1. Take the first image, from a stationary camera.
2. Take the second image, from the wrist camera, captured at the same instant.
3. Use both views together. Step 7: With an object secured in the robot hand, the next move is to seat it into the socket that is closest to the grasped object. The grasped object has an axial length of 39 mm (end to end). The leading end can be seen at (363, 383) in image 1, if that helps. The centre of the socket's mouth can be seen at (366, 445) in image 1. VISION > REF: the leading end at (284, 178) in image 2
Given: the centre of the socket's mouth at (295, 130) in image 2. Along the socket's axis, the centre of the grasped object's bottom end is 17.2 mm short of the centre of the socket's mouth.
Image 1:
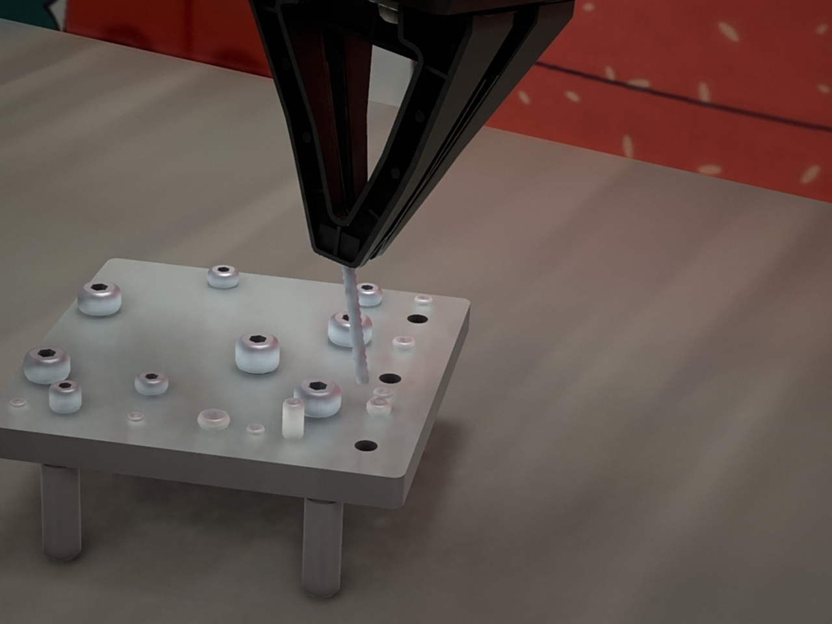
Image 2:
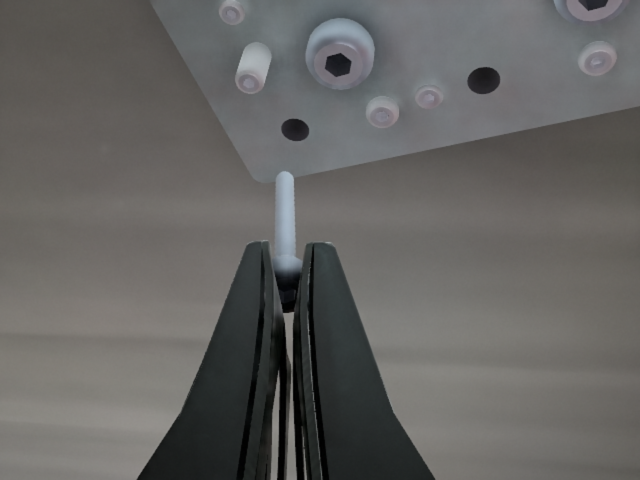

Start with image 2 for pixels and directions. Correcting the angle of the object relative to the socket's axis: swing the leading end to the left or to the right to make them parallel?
right

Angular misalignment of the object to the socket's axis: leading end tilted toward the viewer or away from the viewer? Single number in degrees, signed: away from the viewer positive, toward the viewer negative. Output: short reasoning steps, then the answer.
If it were straight, the object would be seen about 43° from end-on
It's seen about 25° from end-on
Its rear end leans 43 - 25 = 18° toward the viewer, so its leading end points away from the viewer
Answer: 18

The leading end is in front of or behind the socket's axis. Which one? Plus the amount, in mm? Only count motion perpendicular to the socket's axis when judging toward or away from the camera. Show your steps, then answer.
Image 2: leading end at (284, 178), socket at (295, 130)
Image 1: leading end at (363, 383), socket at (366, 445)
Let g be the gap along the axis, d the offset away from image 2's camera, and s the offset to the right in image 2
s ≈ 0.0 mm
In image 2 it looks 9.3 mm out along the axis: 0.63 g + 0.77 d = 9.3
In image 1 it looks 15.8 mm out along the axis: 0.88 g - 0.32 d + 0.35 s = 15.8
Solving: g = 17.2 mm, d = -2.0 mm
Answer: 2.0 mm in front
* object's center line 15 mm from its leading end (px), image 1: (355, 325)
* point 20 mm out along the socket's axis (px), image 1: (369, 376)
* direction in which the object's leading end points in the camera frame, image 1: [0.12, 0.98, 0.14]
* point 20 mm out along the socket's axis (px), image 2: (280, 195)
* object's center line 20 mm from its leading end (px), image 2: (285, 229)
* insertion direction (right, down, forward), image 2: [0.11, -0.73, 0.68]
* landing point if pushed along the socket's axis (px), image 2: (296, 122)
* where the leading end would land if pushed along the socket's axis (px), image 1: (360, 443)

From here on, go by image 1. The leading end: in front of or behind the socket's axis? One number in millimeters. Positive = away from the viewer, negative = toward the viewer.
1.4
